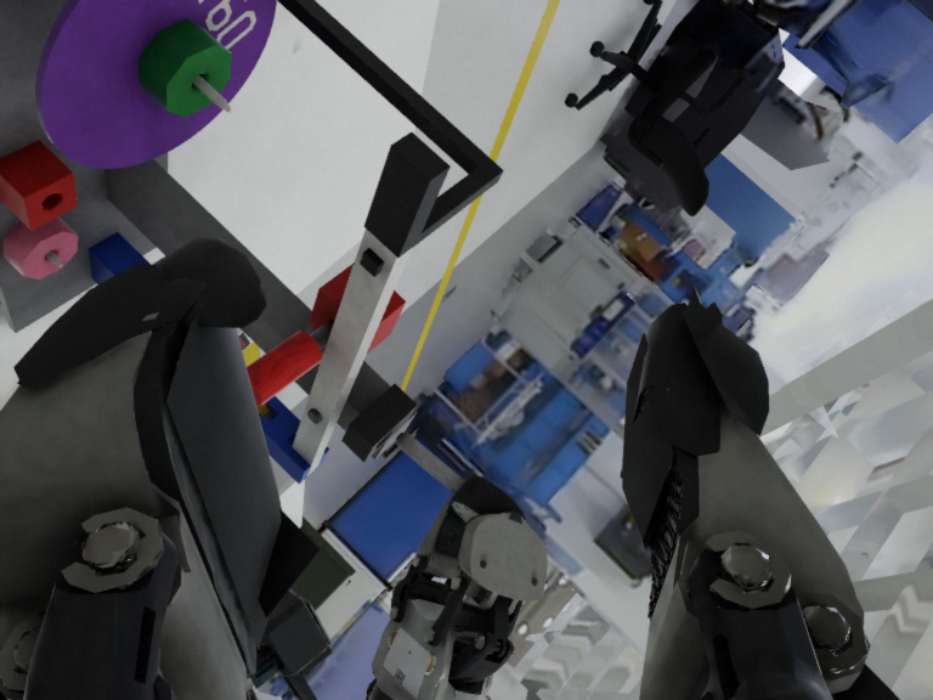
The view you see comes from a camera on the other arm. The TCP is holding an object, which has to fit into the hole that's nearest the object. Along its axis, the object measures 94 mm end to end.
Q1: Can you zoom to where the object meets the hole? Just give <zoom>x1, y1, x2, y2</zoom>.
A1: <zoom>330, 370, 460, 500</zoom>
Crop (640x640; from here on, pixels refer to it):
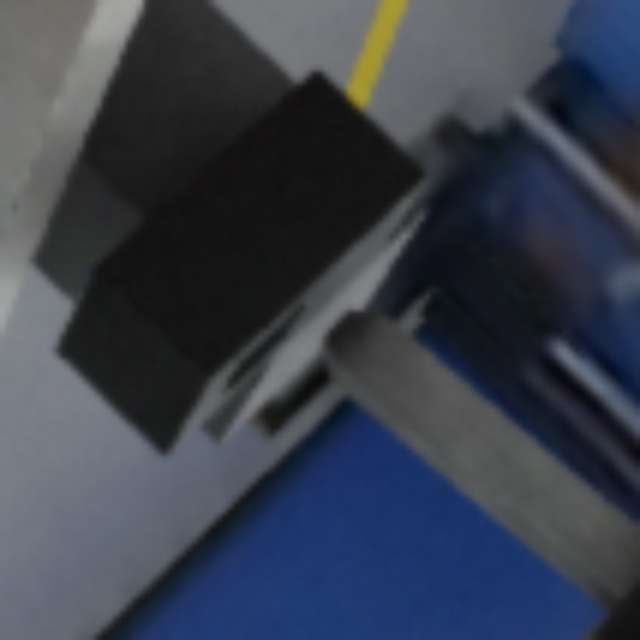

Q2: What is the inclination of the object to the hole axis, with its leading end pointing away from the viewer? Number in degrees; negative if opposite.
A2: -1

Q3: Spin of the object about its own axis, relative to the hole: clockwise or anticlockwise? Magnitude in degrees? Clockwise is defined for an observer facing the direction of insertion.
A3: Unclear from this view: somewhere between 1 degree clockwise and 38 degrees anticlockwise. A closer look or another angle would help.

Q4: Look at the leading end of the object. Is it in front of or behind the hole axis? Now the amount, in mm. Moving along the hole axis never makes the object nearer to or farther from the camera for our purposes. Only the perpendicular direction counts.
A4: Can't tell exactly from this view: probably between 17.0 mm in front and 13.0 mm behind. A closer look or another angle would help.

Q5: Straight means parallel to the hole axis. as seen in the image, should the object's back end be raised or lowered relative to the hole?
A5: it should be lowered.

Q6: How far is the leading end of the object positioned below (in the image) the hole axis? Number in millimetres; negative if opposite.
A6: -8.0

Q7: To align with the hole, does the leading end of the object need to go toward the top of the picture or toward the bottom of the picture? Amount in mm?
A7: 8.0 mm down

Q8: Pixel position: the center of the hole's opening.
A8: (263, 349)

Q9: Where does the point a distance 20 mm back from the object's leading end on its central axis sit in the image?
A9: (454, 429)

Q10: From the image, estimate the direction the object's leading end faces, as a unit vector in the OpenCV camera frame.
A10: [-0.77, -0.63, 0.08]

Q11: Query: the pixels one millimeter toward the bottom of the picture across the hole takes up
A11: 8.0

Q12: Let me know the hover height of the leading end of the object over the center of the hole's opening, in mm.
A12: 4.1

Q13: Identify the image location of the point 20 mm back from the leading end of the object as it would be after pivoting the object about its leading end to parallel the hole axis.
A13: (446, 437)

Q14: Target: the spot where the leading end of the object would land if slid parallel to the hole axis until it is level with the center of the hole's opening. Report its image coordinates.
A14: (310, 305)
